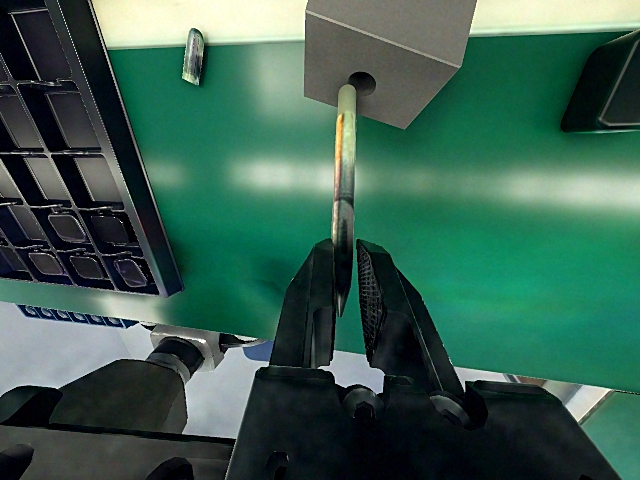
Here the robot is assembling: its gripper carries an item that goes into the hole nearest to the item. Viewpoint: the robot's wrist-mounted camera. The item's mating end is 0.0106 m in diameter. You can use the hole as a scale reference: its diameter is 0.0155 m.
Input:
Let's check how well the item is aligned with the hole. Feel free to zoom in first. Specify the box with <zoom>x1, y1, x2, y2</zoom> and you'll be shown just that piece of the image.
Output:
<zoom>300, 60, 400, 160</zoom>
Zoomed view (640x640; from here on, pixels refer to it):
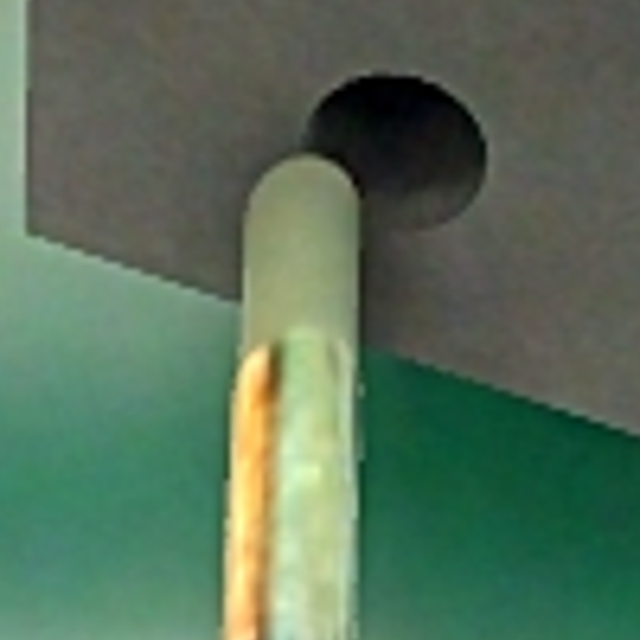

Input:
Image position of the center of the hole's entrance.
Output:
(393, 158)

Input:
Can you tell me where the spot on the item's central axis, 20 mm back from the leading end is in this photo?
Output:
(296, 407)

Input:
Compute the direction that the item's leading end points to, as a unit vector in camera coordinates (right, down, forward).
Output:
[0.05, -0.99, 0.15]

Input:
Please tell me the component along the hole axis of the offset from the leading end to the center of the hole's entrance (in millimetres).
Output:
2.4

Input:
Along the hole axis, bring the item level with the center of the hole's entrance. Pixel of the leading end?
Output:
(310, 173)

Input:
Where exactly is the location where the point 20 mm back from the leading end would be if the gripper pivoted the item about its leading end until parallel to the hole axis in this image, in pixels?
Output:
(245, 416)

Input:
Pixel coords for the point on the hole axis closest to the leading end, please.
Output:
(386, 185)

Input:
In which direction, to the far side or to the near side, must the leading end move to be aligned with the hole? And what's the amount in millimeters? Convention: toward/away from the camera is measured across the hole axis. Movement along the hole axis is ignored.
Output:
3.9 mm to the near side

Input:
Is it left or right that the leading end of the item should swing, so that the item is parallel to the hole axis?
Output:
right

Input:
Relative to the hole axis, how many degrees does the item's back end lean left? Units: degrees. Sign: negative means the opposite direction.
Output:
-11.5

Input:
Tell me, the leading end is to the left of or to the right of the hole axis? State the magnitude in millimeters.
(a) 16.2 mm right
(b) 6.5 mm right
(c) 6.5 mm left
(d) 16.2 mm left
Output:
c

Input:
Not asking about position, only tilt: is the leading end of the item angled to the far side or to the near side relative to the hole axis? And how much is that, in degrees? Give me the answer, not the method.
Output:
6.4 degrees to the far side

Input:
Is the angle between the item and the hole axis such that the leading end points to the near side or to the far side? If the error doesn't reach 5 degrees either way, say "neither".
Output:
far side
